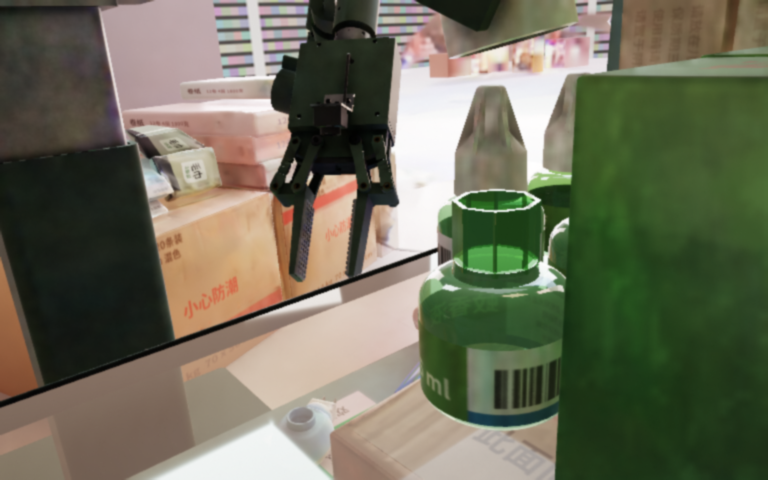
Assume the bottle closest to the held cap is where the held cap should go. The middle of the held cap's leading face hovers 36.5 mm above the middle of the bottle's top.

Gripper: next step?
Tilt the held cap's upper end 13° right and 3° towards the camera, pivoting on its lower end. Shift the held cap 0.3 cm left and 0.8 cm away from the camera. Then guide it straight on.

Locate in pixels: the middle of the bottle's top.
[495, 200]

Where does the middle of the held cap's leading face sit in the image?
[512, 42]

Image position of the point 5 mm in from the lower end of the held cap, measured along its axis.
[507, 17]

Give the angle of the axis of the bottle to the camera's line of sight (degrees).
75°

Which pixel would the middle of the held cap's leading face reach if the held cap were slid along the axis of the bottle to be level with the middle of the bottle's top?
[509, 209]

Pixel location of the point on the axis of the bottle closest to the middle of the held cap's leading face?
[497, 42]

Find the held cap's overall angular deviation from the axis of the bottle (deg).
13°
